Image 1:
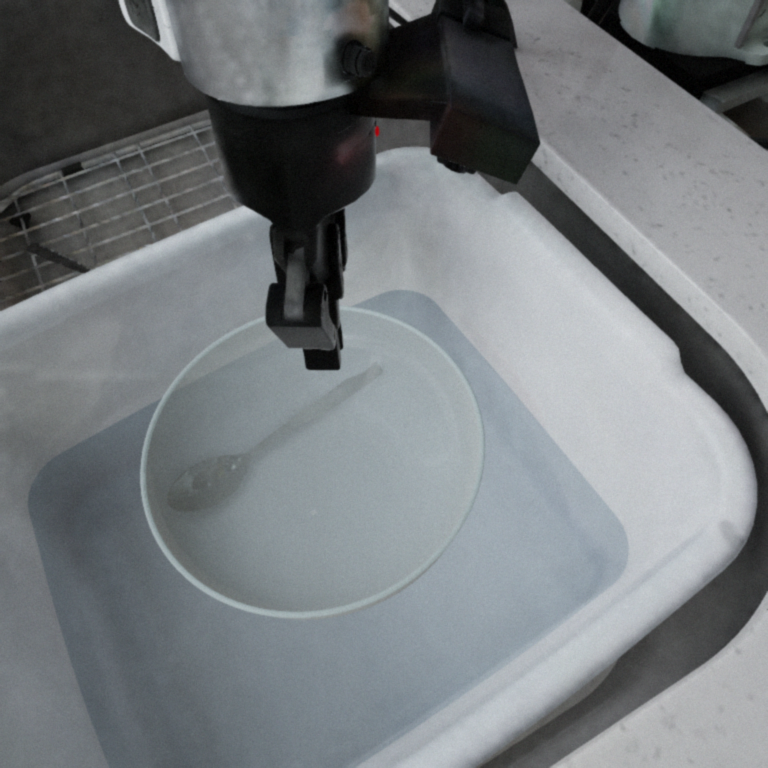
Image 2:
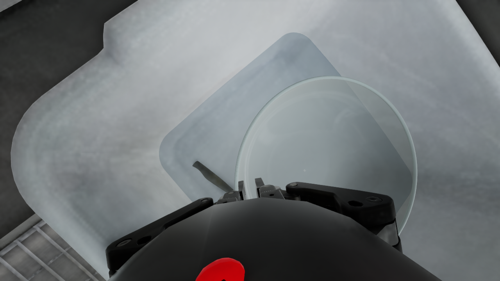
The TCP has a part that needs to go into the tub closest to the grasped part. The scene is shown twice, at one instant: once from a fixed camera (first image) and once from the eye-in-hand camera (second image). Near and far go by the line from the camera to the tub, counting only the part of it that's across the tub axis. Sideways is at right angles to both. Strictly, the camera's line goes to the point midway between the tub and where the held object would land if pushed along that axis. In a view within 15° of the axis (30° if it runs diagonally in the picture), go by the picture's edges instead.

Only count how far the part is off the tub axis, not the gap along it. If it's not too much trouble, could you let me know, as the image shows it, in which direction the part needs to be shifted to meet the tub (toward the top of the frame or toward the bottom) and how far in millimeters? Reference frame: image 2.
Toward the bottom of the frame, 3 mm

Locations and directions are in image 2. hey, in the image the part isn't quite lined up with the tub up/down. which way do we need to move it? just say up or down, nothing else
down

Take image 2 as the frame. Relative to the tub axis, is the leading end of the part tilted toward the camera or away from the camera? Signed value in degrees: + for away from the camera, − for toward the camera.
-1

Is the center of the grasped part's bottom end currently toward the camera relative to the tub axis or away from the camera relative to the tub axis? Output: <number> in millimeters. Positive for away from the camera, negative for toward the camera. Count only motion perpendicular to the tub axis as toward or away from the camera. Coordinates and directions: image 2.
-16

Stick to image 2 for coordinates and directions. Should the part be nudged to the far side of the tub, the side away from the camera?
Yes
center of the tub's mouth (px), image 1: (311, 510)
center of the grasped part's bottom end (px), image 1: (329, 488)
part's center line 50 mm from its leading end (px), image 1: (316, 453)
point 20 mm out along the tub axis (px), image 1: (306, 497)
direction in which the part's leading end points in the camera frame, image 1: [0.07, 0.53, 0.84]
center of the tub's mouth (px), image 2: (309, 171)
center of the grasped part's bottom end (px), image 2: (300, 166)
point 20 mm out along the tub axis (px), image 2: (318, 174)
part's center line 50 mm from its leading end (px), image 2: (325, 174)
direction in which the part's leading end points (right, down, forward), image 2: [-0.19, -0.01, 0.98]
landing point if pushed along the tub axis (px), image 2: (299, 165)
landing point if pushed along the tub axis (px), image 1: (329, 490)

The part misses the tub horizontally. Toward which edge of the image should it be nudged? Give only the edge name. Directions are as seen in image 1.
left

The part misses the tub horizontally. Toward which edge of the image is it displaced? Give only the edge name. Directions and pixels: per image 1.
right
